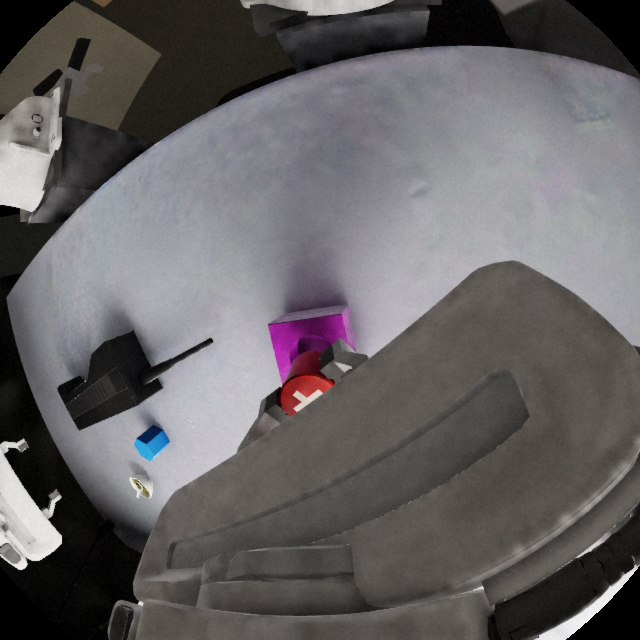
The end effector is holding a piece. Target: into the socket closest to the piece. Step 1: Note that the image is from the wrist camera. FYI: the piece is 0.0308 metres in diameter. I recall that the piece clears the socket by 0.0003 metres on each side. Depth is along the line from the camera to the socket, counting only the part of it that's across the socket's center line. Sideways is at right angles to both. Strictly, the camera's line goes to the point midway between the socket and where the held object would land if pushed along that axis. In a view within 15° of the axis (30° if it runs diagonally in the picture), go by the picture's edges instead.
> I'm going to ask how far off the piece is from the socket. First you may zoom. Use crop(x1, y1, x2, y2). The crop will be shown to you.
crop(250, 300, 360, 410)
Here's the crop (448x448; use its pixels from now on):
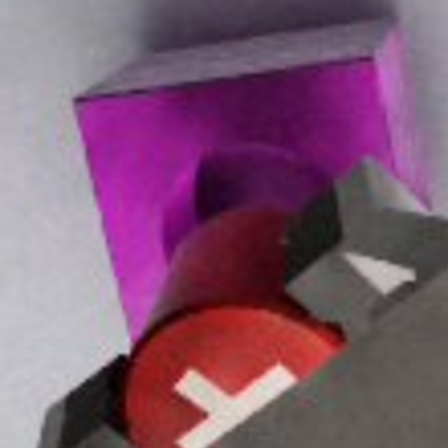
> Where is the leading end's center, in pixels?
[268, 301]
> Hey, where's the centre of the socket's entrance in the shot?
[257, 239]
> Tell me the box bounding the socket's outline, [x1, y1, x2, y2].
[161, 143, 356, 330]
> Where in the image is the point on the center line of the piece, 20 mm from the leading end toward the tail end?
[252, 369]
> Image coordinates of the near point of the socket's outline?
[303, 157]
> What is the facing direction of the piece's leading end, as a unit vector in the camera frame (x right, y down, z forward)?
[0.09, -0.26, 0.96]
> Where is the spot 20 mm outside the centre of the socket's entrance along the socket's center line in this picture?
[224, 291]
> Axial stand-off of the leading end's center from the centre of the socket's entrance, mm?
13 mm
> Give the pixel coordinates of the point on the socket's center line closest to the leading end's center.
[236, 272]
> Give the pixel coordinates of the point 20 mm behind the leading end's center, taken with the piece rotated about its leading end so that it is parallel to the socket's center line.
[234, 363]
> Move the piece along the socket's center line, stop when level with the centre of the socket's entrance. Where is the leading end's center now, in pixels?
[286, 267]
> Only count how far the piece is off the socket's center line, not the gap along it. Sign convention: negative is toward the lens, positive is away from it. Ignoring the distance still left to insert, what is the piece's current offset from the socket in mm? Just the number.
2
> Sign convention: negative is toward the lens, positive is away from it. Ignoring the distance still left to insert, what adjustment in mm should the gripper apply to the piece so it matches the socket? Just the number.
-2
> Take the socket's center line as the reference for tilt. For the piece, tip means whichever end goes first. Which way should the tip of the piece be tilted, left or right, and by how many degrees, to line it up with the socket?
Right, 7 degrees
